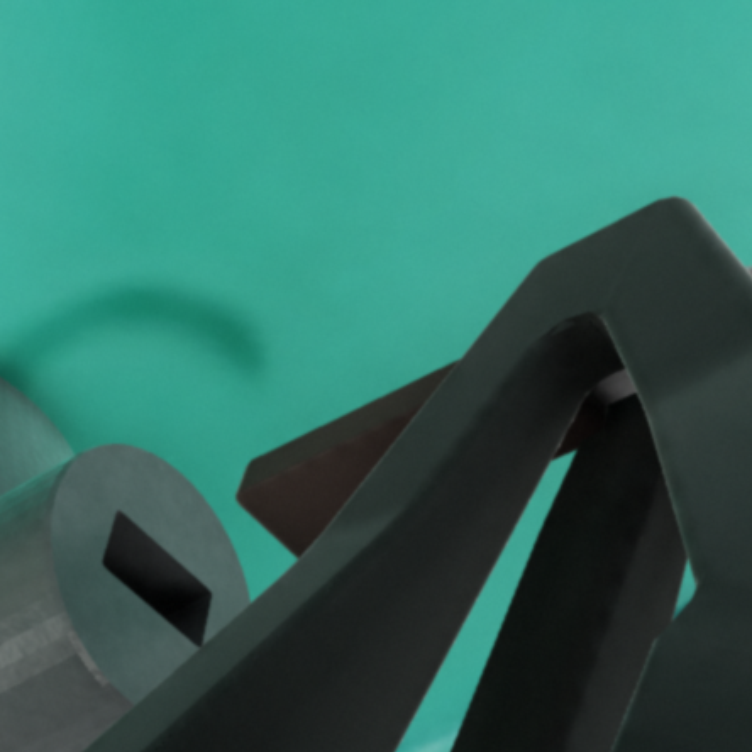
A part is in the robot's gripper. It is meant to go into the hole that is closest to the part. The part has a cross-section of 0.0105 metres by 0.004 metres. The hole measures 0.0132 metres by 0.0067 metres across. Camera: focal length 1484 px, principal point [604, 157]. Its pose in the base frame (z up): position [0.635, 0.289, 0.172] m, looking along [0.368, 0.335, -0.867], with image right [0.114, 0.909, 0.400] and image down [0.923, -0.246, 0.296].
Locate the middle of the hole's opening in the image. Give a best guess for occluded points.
[159, 579]

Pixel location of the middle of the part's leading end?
[271, 519]

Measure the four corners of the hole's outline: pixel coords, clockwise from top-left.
[117, 508], [212, 592], [201, 649], [101, 564]

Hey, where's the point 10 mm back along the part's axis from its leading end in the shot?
[358, 478]

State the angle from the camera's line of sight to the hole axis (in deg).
55.8 degrees

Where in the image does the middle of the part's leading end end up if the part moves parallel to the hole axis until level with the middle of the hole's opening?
[157, 579]

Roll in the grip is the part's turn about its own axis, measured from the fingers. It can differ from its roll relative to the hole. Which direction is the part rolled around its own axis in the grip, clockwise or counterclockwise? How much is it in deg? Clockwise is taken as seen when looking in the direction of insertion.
0.0 degrees

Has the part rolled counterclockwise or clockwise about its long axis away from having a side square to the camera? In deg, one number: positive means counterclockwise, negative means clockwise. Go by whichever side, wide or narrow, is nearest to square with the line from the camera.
+34.9

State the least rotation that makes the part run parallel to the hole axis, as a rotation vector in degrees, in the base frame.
[-8, -3, -3]

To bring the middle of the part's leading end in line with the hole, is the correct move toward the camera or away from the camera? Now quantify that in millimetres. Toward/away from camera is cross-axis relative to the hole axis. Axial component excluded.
away, 0.3 mm

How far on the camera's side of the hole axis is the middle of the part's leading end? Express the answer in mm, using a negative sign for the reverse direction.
+0.3

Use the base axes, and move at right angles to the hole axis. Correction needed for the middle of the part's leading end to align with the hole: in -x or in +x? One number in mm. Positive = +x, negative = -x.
+0.2

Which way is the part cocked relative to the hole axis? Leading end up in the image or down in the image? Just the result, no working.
up

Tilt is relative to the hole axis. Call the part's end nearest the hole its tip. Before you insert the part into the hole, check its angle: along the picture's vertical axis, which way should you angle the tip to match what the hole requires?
Down

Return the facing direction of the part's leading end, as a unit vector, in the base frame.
[0.44, -0.74, -0.51]

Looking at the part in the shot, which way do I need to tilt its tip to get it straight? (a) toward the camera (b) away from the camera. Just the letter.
a

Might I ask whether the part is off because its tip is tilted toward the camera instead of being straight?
No
